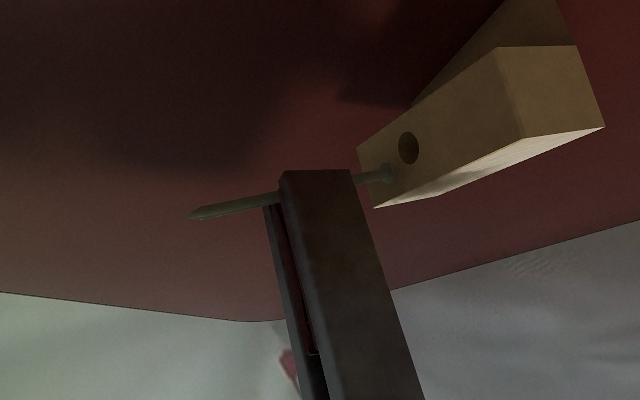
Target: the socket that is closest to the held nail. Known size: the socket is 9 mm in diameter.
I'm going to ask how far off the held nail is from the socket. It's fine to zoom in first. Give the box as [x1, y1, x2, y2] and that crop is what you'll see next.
[310, 100, 450, 240]
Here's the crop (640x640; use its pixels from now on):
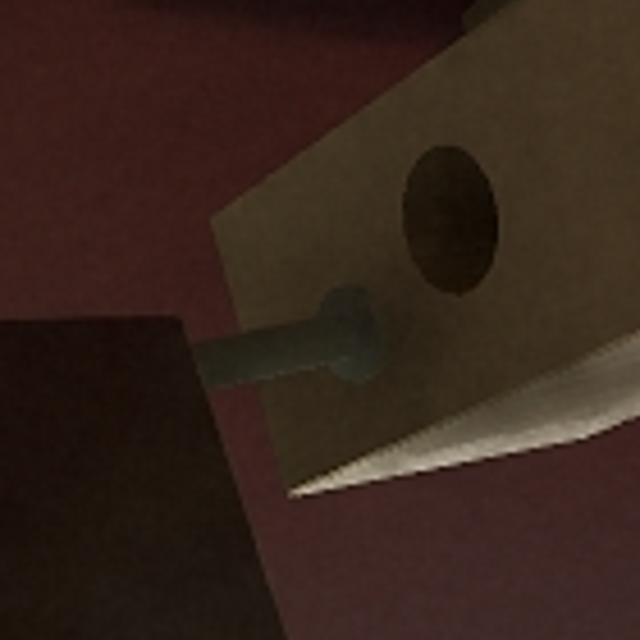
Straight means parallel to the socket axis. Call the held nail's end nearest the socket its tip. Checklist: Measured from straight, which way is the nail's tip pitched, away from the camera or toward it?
The tip is pitched 4° away from the camera.
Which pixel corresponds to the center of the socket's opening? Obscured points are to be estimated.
[449, 220]
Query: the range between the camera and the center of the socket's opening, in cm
13.8 cm
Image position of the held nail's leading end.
[358, 332]
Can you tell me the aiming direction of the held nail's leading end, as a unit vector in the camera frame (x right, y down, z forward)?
[0.83, -0.19, 0.51]
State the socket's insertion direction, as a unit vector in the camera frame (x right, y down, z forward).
[0.88, -0.16, 0.46]
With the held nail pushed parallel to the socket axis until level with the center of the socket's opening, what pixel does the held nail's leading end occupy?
[406, 324]
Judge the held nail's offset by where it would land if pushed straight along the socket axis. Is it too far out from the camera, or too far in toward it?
Too far out from the camera, 5.7 mm.
